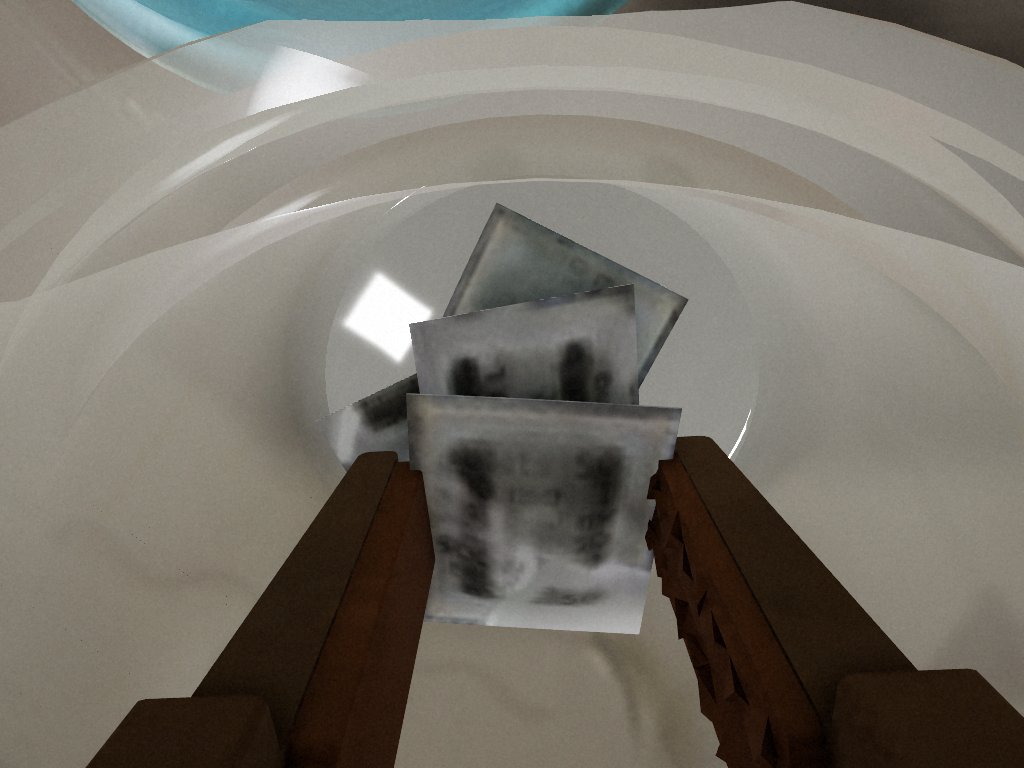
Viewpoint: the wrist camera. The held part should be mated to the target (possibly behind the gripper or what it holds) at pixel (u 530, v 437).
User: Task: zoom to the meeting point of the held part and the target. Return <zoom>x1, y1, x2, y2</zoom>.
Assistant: <zoom>340, 190, 710, 560</zoom>
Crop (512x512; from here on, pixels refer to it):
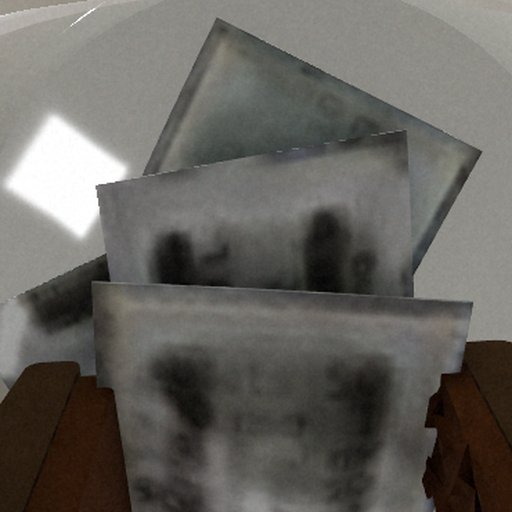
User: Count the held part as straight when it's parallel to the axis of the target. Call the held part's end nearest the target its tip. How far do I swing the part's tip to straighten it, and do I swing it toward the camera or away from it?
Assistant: 8°, away from the camera
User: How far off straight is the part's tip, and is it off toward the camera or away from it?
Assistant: 8°, toward the camera
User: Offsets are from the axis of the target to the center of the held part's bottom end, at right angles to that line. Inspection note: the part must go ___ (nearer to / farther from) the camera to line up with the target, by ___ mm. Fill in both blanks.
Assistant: Nearer to, 6.5 mm
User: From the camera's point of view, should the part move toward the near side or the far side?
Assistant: Toward the near side.
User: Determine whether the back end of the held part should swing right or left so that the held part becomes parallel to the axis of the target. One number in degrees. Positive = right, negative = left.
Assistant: -1
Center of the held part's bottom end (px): [270, 450]
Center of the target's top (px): [263, 342]
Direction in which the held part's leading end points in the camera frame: [0.01, -0.44, 0.90]
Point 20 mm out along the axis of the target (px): [264, 469]
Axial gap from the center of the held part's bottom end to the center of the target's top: 6.7 mm
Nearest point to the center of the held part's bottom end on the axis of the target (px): [264, 376]
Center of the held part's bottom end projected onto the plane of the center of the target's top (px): [269, 410]
